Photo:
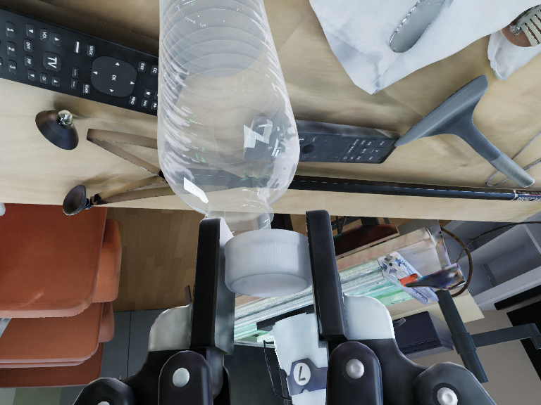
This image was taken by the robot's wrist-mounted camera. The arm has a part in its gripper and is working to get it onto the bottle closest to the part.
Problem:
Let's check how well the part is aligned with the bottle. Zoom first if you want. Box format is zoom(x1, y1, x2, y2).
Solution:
zoom(170, 80, 430, 340)
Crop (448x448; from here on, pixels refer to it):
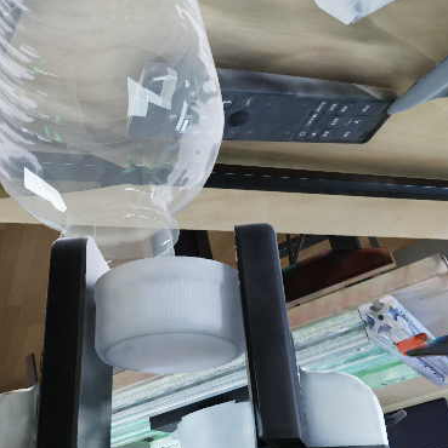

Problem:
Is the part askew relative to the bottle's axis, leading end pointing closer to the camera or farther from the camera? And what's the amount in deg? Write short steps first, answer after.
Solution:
If it were straight, the part would be seen about 66° from end-on
It's seen about 67° from end-on
Its tail end leans 67 - 66 = 1° farther from the camera, so its leading end points closer to the camera
So: Closer, 1°

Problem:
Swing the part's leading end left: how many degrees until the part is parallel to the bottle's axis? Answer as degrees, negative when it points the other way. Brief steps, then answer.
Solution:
Leading end at [170, 289]
10 mm back along its center line: [172, 342]
If it were straight, that would be at [179, 341]
The difference has a component of 7.0 px left
At about 5.7 px/mm, that's 7.0 / 5.7 = 1.2 mm
Its tail end leans asin(1.2 / 10) = 7° that way, so its leading end points right
So: 7

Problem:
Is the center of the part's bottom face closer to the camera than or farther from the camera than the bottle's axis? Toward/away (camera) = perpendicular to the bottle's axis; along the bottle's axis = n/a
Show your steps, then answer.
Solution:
Leading end at [170, 289], bottle at [119, 244]
Gap along the axis ≈ 20.5 mm
Pushed straight on, it lands at [155, 197]
Its miss has a component of 41.0 px closer to the camera
Scale that way ≈ 2.41 px/mm
Offset = 41.0 / 2.41 = 17.0 mm
So: Closer

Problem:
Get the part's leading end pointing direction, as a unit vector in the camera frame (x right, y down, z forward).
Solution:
[-0.03, -0.86, 0.51]
